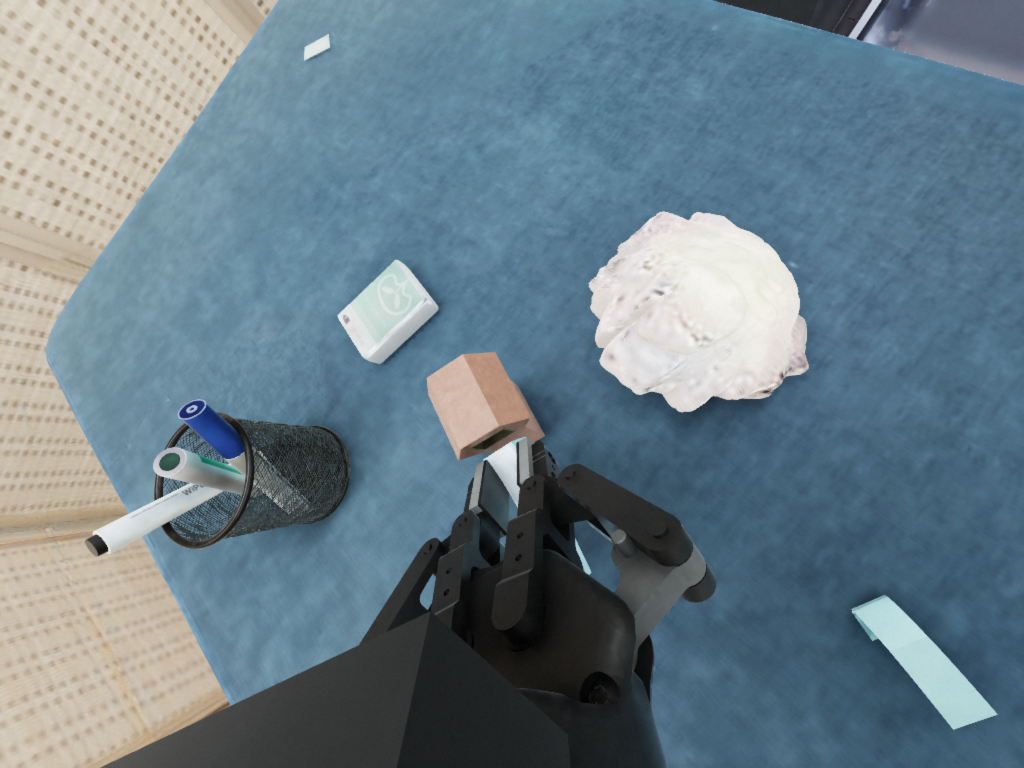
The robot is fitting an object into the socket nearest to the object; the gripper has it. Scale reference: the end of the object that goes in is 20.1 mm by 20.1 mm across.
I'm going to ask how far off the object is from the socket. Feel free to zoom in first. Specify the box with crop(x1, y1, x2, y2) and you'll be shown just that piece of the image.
crop(440, 390, 540, 490)
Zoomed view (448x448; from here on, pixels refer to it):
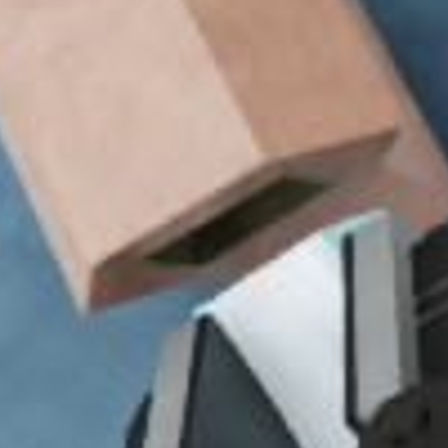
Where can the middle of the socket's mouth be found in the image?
[241, 222]
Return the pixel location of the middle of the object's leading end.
[292, 251]
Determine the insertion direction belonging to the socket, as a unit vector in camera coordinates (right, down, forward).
[-0.45, -0.84, 0.31]
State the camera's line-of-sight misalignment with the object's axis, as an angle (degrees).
81°
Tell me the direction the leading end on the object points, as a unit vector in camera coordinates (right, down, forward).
[-0.44, -0.85, 0.29]
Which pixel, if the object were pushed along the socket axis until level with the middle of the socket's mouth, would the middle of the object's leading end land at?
[269, 204]
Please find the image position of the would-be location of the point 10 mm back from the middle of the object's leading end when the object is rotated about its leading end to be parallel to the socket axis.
[330, 324]
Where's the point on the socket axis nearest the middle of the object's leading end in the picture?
[264, 268]
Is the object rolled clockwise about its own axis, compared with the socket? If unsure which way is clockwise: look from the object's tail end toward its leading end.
no
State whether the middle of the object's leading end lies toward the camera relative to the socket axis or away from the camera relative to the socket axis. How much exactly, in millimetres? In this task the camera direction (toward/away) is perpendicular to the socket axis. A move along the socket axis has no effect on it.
Unclear from this view: probably between 12.0 mm toward and 0.0 mm. I'd look again from closer, or from another side.
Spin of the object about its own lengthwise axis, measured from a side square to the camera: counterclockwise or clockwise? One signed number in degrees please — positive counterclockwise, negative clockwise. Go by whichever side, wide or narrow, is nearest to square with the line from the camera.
30
